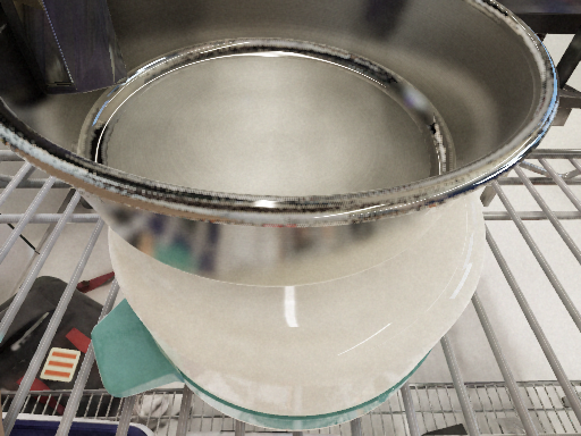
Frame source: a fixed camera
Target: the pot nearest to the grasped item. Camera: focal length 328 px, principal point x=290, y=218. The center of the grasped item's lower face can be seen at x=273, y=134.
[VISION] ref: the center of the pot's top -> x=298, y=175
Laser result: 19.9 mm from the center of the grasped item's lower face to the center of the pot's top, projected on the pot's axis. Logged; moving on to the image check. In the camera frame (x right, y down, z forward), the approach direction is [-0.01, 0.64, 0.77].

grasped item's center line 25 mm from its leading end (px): x=276, y=31
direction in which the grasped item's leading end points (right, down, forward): [-0.06, 0.61, 0.79]
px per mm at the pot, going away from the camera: 2.2
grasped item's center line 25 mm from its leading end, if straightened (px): x=270, y=29
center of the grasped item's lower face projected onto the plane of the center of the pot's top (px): x=275, y=189
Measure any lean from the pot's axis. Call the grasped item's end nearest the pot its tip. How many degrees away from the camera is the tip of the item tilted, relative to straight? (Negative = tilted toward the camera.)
2°
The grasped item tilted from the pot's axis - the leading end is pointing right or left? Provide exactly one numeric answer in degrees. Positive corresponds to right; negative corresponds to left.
-3
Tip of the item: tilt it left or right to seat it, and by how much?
Right by 3°
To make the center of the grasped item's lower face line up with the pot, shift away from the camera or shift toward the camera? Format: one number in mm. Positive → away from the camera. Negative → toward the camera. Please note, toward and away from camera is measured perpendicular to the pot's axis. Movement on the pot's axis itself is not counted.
7
